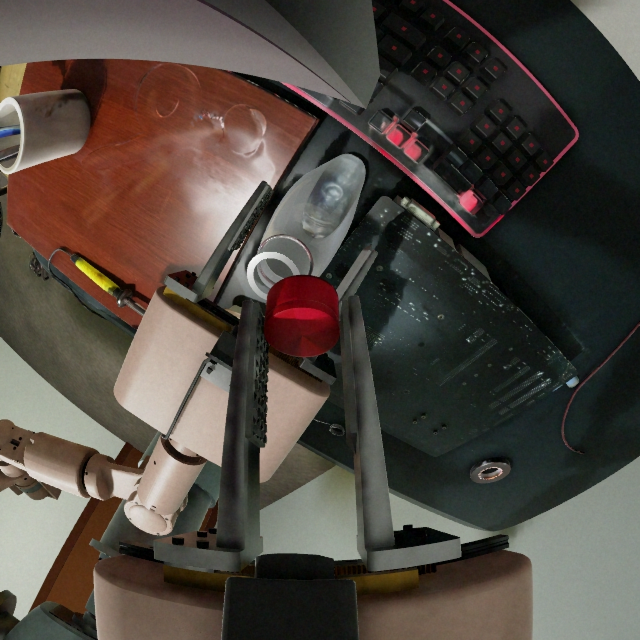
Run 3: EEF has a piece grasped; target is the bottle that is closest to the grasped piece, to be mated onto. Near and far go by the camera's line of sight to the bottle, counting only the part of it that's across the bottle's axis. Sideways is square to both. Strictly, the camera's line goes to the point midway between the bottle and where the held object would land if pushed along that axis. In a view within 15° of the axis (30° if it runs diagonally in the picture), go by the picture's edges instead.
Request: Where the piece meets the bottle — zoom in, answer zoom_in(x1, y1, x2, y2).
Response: zoom_in(200, 180, 410, 390)
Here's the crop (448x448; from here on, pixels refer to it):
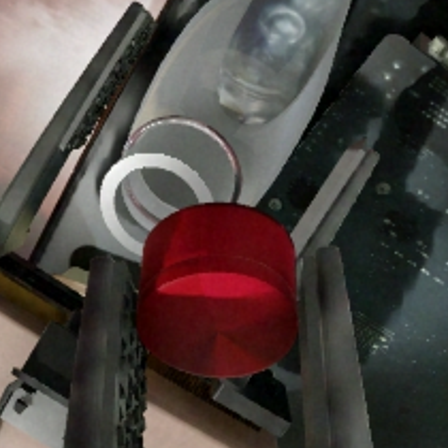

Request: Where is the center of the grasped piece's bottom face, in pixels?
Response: (220, 261)

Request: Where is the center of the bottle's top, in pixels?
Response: (156, 209)

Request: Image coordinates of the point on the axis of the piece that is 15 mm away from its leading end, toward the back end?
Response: (218, 319)

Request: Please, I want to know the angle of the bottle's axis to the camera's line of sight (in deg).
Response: 32°

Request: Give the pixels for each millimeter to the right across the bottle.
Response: 4.8

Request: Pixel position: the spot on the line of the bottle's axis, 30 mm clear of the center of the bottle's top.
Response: (103, 286)

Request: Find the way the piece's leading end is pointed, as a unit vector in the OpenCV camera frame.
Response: [-0.01, -0.74, 0.67]

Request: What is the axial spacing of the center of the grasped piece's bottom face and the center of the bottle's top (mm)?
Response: 7.9 mm

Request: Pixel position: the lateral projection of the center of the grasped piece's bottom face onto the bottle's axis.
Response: (144, 226)

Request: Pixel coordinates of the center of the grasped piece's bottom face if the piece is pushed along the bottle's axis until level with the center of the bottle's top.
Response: (228, 242)

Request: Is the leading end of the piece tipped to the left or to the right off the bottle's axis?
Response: Left

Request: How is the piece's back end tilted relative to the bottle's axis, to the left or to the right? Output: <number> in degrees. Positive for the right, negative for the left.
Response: 17

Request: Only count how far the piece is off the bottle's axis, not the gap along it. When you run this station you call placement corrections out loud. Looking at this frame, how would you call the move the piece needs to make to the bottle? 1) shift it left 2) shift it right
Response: 1

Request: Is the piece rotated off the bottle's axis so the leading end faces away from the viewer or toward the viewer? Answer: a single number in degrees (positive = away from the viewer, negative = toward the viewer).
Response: -7
